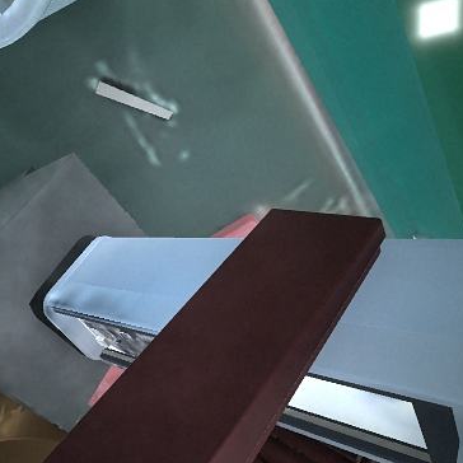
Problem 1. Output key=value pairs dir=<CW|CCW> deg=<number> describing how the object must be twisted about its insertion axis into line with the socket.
dir=CCW deg=2.6
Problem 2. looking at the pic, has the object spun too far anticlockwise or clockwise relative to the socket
clockwise
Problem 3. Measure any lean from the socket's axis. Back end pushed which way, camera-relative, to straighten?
Toward the camera.
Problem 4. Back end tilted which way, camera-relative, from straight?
Away from the camera.
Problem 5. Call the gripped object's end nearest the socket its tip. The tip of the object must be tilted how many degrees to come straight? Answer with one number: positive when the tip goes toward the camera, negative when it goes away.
-4.8°
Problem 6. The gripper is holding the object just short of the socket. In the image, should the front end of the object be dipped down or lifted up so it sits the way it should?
down
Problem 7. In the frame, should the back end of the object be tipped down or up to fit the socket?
up
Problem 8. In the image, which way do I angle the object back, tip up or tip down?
Tip down
